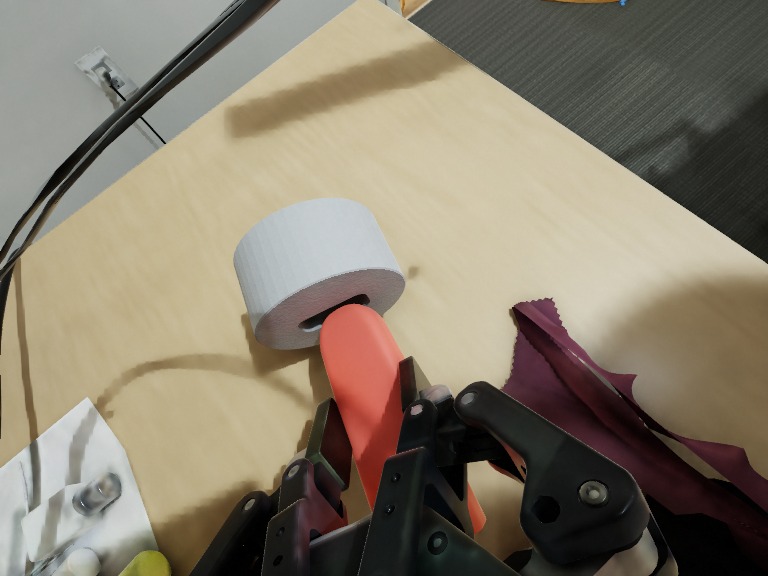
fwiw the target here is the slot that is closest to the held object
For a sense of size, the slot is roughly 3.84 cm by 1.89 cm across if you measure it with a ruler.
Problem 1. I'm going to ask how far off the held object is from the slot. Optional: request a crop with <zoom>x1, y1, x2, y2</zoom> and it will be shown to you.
<zoom>200, 240, 470, 510</zoom>
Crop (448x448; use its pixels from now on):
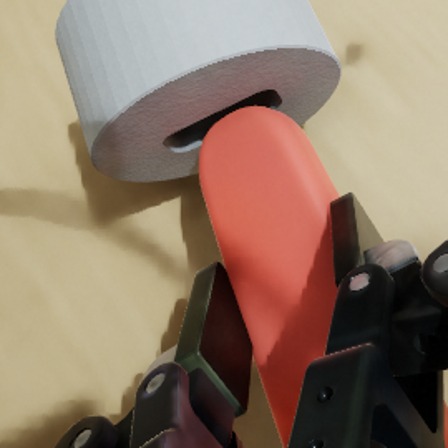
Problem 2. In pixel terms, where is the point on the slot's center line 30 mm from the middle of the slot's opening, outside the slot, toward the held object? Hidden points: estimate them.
(259, 210)
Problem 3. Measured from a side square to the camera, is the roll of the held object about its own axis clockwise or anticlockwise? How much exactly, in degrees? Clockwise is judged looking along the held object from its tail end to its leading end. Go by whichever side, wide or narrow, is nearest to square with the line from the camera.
25 degrees anticlockwise
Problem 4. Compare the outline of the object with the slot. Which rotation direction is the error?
Counterclockwise
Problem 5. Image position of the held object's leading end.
(236, 118)
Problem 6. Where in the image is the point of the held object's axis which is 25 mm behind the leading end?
(266, 190)
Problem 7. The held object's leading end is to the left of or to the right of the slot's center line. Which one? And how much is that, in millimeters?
4.0 mm right
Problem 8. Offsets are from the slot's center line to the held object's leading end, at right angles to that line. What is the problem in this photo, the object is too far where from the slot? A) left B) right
B
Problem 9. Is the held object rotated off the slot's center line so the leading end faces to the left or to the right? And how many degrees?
0 degrees
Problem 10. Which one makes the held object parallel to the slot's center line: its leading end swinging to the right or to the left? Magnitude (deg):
0 degrees
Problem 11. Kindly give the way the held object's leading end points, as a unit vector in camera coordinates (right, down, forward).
[-0.40, -0.84, 0.38]
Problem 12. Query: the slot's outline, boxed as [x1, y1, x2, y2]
[163, 90, 281, 152]
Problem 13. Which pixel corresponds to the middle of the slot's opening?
(223, 122)
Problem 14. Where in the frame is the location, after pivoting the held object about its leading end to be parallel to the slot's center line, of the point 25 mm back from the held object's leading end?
(266, 190)
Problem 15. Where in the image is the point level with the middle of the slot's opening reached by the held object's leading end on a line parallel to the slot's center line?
(235, 117)
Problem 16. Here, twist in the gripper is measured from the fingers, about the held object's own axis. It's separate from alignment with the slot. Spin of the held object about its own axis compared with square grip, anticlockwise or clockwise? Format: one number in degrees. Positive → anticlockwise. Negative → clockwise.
7
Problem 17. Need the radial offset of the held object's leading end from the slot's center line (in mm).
4.0
